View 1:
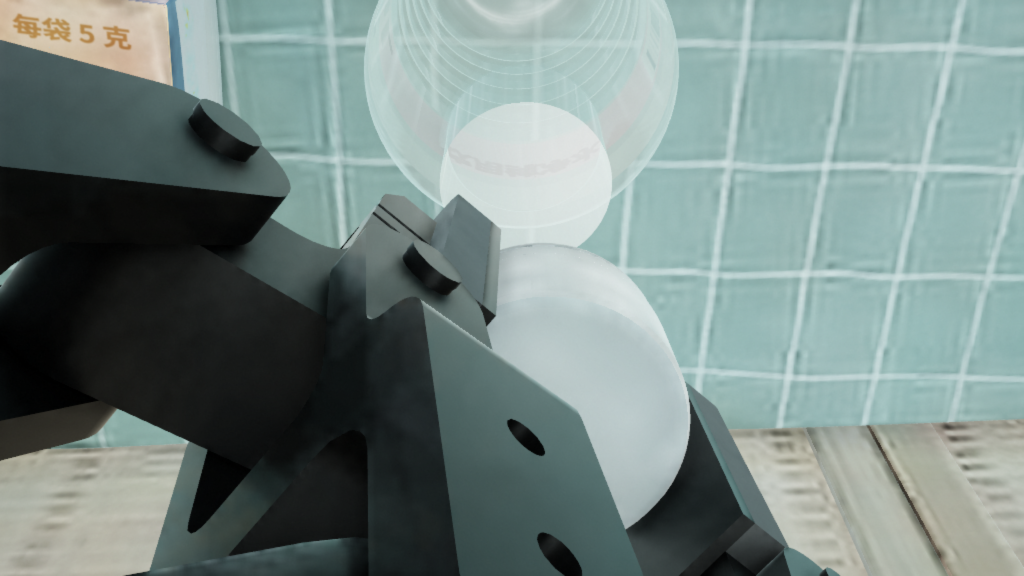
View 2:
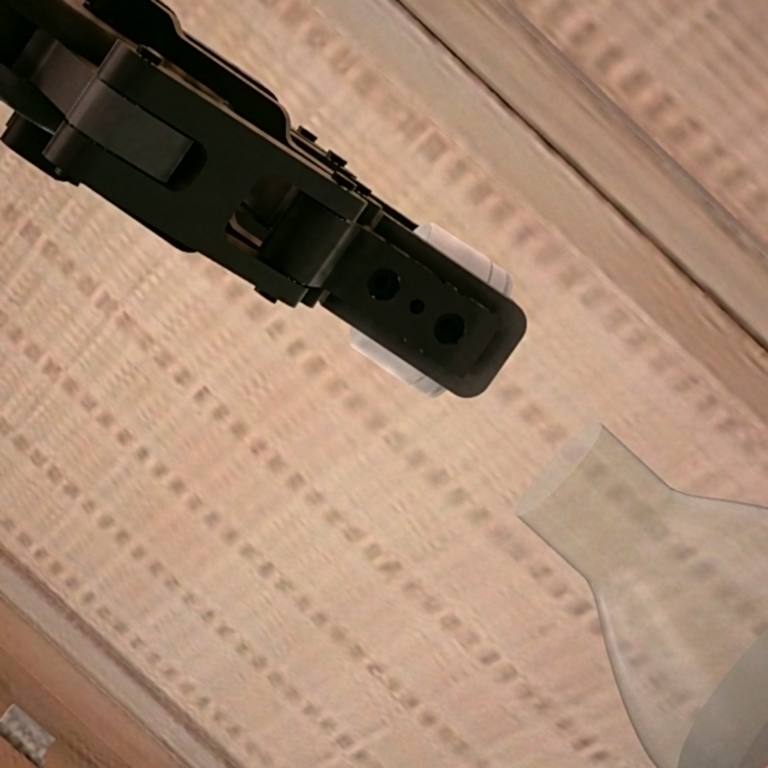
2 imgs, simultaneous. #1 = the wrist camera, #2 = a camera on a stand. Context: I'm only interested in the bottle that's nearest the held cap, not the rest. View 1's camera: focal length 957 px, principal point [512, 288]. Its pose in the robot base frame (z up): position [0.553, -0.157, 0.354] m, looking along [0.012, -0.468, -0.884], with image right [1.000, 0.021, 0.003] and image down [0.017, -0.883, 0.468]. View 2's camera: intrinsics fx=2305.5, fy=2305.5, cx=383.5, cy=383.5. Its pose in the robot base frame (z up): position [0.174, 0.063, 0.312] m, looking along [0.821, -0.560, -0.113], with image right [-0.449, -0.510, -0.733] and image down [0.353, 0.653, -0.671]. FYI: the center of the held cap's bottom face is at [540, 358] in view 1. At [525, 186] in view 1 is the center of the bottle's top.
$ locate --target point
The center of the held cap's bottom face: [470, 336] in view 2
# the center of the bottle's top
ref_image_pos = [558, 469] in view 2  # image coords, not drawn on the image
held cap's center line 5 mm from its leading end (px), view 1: [542, 373]
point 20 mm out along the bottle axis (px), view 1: [528, 242]
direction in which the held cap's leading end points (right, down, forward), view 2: [0.82, 0.54, 0.21]
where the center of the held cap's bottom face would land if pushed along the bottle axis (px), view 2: [578, 436]
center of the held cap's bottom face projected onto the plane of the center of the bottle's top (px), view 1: [535, 252]

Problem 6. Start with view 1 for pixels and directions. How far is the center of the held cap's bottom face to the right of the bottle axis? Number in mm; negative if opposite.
0.9

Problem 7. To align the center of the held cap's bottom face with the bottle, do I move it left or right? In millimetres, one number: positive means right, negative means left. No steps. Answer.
-0.9

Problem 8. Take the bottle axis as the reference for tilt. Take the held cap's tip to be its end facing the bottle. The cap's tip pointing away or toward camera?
away

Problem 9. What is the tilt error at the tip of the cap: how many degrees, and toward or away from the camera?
11° away from the camera

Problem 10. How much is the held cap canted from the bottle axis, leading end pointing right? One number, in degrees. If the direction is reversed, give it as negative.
-1

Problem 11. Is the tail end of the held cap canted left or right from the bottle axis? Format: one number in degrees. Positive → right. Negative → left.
1

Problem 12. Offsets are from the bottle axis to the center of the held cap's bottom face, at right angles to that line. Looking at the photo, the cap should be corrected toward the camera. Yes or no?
Yes

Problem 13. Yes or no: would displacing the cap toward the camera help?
Yes
